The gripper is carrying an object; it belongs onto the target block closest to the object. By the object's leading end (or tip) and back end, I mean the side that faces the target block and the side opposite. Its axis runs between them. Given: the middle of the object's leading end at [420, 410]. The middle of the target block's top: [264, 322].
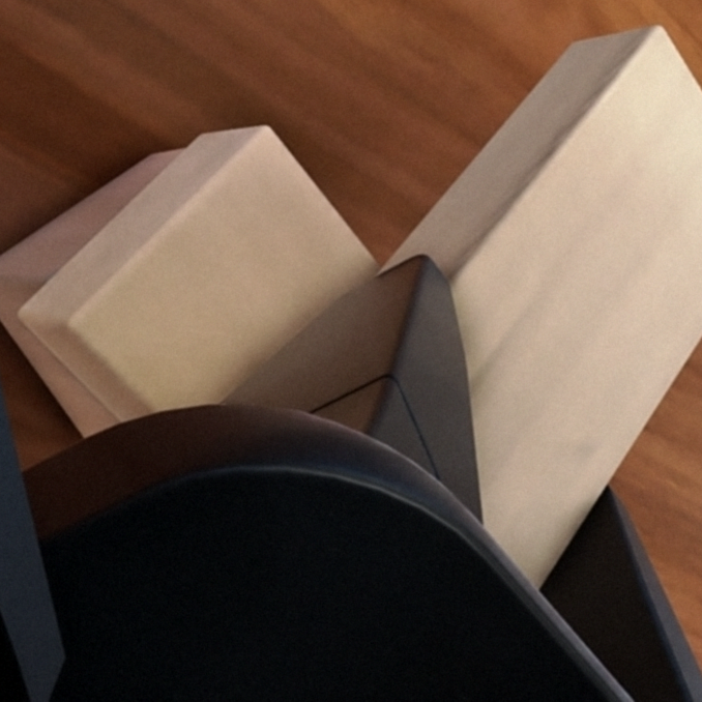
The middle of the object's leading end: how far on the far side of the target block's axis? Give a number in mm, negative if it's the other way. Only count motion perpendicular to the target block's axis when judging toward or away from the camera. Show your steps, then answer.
Leading end at [420, 410], target block at [264, 322]
Gap along the axis ≈ 4.0 mm
Pushed straight on, it lands at [398, 405]
Its miss has a component of 147.1 px farther from the camera
Scale that way ≈ 8.12 px/mm
Offset = 147.1 / 8.12 = 18.1 mm
Final answer: 18.1
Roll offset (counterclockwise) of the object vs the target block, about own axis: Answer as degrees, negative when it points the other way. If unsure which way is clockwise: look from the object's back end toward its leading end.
1
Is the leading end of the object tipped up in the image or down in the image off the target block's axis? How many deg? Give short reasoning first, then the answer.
Leading end at [420, 410]
10 mm back along its center line: [479, 422]
If it were straight, that would be at [479, 423]
The difference has a component of 0.7 px up in the image
At about 10.34 px/mm, that's 0.7 / 10.34 = 0.1 mm
Its back end leans asin(0.1 / 10) = 1° that way, so its leading end points down in the image
Final answer: 1 degree down
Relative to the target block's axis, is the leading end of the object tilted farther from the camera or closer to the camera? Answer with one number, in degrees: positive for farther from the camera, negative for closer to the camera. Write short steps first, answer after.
Leading end at [420, 410]
10 mm back along its center line: [479, 422]
If it were straight, that would be at [479, 423]
The difference has a component of 0.2 px farther from the camera
At about 7.85 px/mm, that's 0.2 / 7.85 = 0.0 mm
Its back end leans asin(0.0 / 10) = 0° that way
Final answer: 0
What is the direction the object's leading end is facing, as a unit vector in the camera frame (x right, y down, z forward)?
[-0.59, 0.04, 0.81]
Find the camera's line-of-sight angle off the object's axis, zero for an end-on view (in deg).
37
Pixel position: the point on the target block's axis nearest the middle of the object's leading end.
[283, 325]
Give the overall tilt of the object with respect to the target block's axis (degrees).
0
